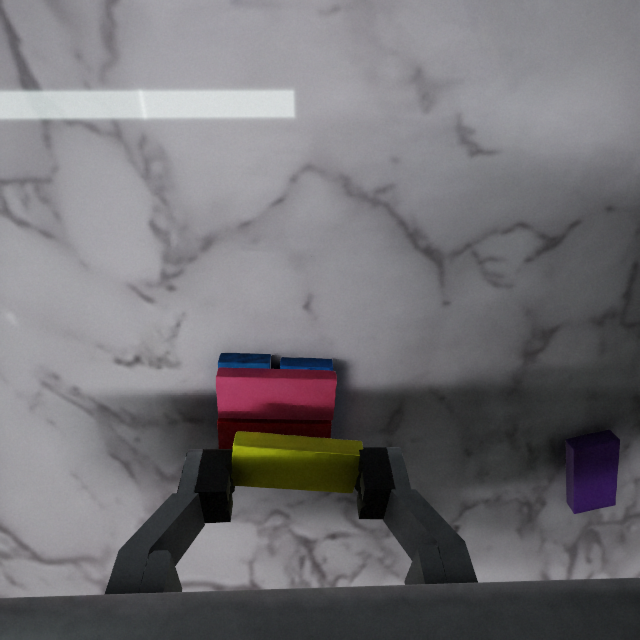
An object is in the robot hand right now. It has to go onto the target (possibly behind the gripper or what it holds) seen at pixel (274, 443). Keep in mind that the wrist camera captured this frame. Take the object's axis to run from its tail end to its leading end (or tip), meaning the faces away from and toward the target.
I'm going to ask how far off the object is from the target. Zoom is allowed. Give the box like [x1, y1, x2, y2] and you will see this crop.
[140, 260, 440, 560]
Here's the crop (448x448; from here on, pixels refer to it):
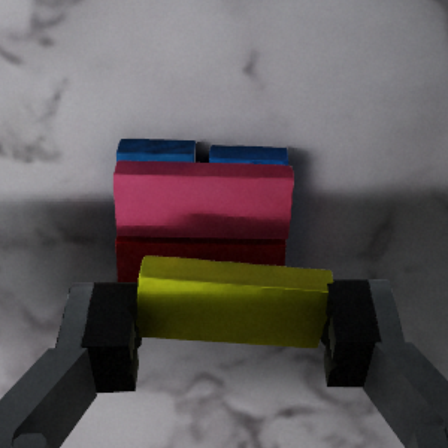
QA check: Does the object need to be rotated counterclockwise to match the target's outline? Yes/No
Yes
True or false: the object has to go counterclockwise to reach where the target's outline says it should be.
True.
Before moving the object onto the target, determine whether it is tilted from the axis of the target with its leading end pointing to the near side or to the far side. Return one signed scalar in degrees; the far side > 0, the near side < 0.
-4
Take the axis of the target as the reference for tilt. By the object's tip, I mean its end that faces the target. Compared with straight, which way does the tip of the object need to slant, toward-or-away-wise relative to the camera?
Away from the camera
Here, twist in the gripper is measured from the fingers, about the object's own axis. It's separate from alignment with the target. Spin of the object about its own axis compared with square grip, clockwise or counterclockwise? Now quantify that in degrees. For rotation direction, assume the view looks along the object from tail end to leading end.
7 degrees clockwise
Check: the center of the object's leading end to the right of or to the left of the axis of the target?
right
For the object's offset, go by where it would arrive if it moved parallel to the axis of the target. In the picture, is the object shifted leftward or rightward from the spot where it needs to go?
It's shifted rightward.
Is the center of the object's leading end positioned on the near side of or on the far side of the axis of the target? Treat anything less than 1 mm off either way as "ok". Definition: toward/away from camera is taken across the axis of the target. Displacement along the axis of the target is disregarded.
near side
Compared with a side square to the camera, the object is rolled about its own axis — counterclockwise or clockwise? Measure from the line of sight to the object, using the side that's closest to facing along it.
clockwise
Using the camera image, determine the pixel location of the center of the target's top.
[201, 273]
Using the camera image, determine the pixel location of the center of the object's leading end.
[233, 291]
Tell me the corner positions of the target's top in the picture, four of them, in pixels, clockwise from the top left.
[113, 242], [287, 245], [282, 302], [117, 300]
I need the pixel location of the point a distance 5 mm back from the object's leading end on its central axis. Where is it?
[233, 308]
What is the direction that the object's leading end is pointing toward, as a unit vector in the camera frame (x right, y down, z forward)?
[-0.06, -0.52, 0.85]
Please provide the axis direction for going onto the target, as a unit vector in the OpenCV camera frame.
[-0.04, -0.46, 0.89]
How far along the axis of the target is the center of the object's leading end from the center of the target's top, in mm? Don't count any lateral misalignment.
14.4 mm
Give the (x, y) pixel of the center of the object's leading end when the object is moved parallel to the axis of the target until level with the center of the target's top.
[233, 249]
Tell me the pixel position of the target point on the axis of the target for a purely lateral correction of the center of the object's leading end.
[197, 316]
